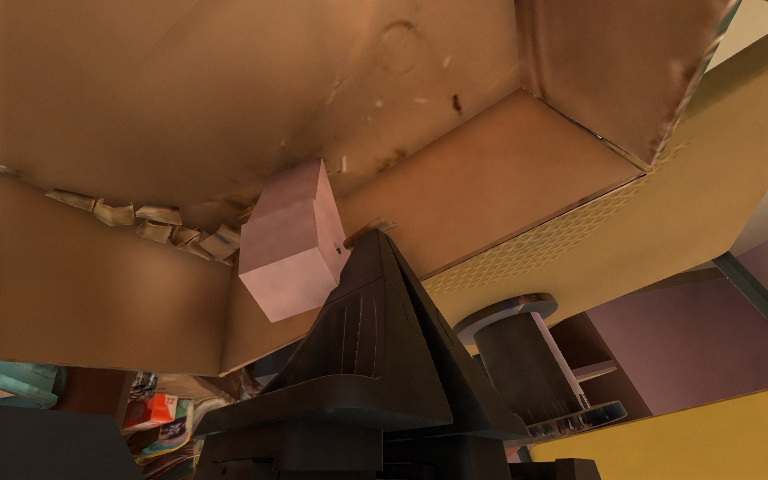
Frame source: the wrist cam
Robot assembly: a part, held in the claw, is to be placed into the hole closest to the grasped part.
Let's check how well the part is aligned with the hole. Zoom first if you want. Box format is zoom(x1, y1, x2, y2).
zoom(310, 180, 420, 290)
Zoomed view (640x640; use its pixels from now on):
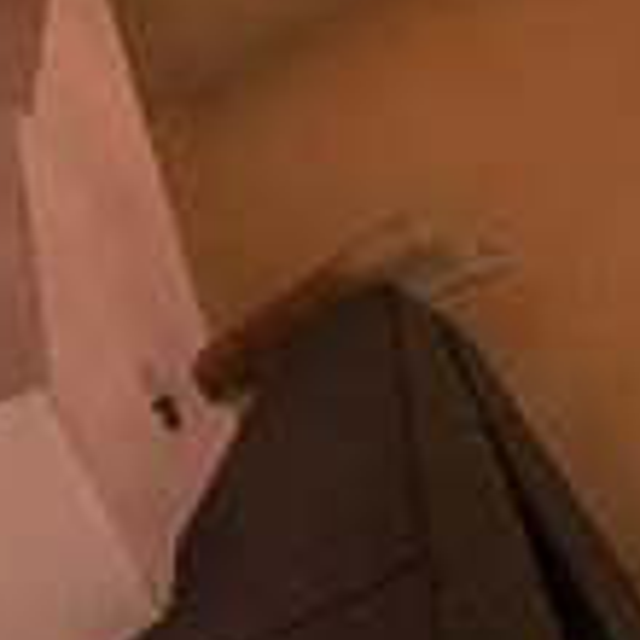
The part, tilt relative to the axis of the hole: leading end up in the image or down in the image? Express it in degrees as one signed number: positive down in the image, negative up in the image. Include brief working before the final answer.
Leading end at (201, 383)
20 mm back along its center line: (443, 261)
If it were straight, that would be at (460, 289)
The difference has a component of 31.6 px up in the image
At about 14.19 px/mm, that's 31.6 / 14.19 = 2.2 mm
Its rear end leans asin(2.2 / 20) = 6° that way, so its leading end points down in the image
Final answer: 6
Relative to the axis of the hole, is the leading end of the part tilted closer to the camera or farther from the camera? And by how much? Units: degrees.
Farther, 8°
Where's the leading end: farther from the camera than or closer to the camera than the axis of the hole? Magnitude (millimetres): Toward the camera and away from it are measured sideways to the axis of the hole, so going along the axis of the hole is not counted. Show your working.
Leading end at (201, 383), hole at (157, 393)
Gap along the axis ≈ 1.5 mm
Pushed straight in, it lands at (182, 390)
Its miss has a component of 24.7 px farther from the camera
Scale that way ≈ 3.47 px/mm
Offset = 24.7 / 3.47 = 7.1 mm
Final answer: Farther, 7.1 mm
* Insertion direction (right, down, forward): [-0.94, 0.34, 0.09]
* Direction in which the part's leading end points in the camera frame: [-0.87, 0.43, 0.23]
